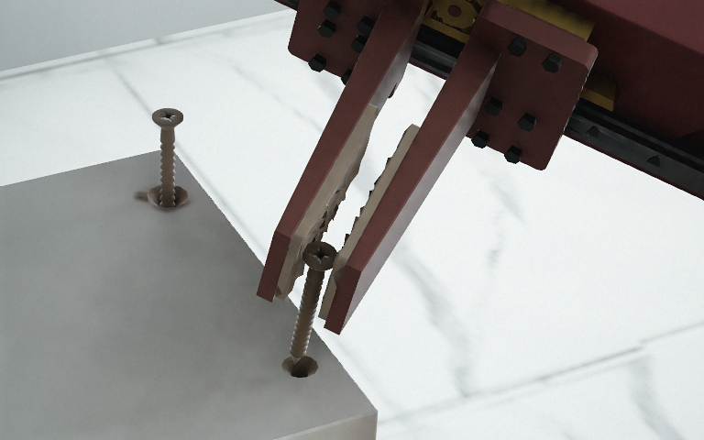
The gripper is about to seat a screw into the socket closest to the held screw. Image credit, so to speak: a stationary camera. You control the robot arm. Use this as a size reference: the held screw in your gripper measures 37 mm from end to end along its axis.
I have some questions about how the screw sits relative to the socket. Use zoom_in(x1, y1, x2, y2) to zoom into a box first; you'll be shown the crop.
zoom_in(230, 240, 420, 430)
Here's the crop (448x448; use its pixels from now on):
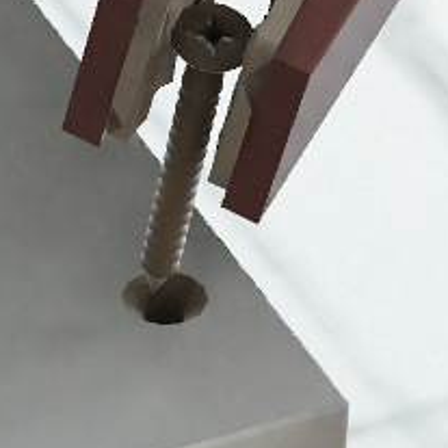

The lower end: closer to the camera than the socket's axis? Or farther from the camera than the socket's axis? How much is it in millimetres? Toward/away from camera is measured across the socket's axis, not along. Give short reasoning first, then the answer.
Lower end at (152, 294), socket at (164, 297)
Gap along the axis ≈ 2.0 mm
Pushed straight in, it lands at (151, 311)
Its miss has a component of 14.6 px closer to the camera
Scale that way ≈ 7.06 px/mm
Offset = 14.6 / 7.06 = 2.1 mm
=> closer, 2.1 mm

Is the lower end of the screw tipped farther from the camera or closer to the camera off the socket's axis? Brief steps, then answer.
Lower end at (152, 294)
30 mm back along its center line: (201, 83)
If it were straight, that would be at (164, 20)
The difference has a component of 51.3 px closer to the camera
At about 6.94 px/mm, that's 51.3 / 6.94 = 7.4 mm
Its rear end leans asin(7.4 / 30) = 14° that way, so its lower end points farther from the camera
=> farther

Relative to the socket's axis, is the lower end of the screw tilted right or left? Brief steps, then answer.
Lower end at (152, 294)
30 mm back along its center line: (201, 83)
If it were straight, that would be at (164, 20)
The difference has a component of 40.3 px right
At about 11.78 px/mm, that's 40.3 / 11.78 = 3.4 mm
Its rear end leans asin(3.4 / 30) = 7° that way, so its lower end points left
=> left

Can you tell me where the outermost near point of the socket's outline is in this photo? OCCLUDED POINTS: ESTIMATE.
(163, 321)

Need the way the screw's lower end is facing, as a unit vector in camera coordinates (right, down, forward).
[-0.16, 0.64, 0.75]

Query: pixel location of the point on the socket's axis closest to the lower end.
(165, 280)

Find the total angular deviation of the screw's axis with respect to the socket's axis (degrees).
16°
